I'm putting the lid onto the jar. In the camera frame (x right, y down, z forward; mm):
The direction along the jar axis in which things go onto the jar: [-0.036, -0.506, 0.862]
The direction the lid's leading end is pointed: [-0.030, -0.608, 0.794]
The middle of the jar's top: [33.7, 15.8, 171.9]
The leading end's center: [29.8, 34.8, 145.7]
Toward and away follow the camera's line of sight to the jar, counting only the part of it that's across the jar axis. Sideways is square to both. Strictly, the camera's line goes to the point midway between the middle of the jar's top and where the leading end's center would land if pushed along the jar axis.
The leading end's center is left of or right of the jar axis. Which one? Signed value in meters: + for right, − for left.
-0.006

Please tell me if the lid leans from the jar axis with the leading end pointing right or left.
right

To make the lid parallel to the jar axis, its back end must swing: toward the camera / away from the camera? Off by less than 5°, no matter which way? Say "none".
toward
